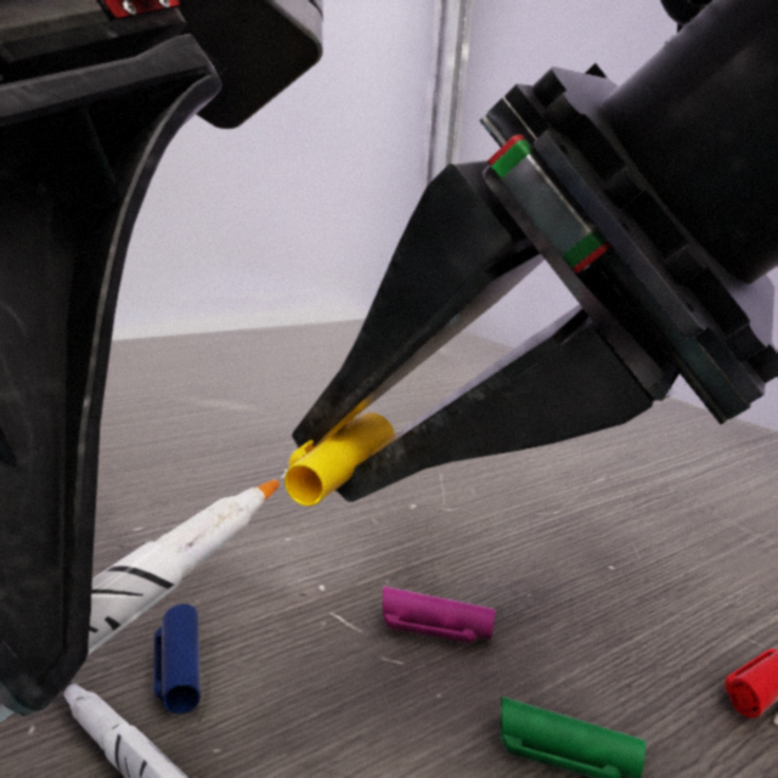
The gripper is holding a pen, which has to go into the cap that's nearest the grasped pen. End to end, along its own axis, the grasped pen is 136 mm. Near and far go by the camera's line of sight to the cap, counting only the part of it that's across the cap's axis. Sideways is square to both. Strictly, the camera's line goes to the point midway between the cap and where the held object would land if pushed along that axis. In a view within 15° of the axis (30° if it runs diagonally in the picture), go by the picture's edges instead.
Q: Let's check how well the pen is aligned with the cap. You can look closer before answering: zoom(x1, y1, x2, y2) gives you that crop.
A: zoom(160, 400, 360, 600)
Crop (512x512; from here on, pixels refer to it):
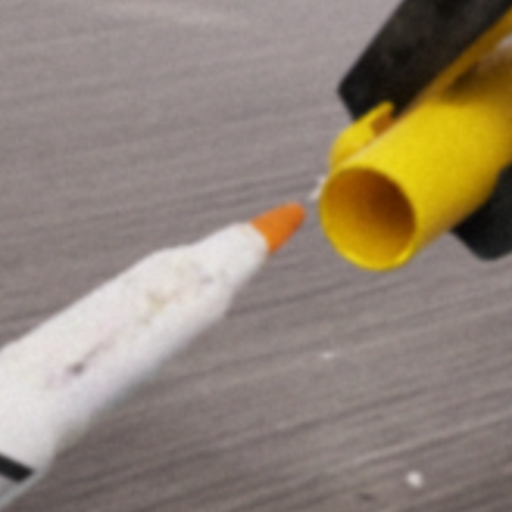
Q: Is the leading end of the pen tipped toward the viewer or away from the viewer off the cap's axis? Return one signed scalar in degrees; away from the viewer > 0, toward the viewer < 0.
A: -8
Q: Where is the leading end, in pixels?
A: (300, 210)
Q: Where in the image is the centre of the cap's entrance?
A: (368, 217)
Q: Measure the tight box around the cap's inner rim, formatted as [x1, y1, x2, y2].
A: [324, 170, 413, 264]
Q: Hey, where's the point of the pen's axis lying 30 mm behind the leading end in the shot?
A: (62, 378)
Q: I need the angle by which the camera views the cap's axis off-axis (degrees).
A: 36 degrees
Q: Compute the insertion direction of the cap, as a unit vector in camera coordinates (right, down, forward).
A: [0.38, -0.25, 0.89]
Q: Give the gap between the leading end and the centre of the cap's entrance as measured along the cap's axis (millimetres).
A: 8 mm
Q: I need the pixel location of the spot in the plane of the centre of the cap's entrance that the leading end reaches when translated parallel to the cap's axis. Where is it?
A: (347, 176)
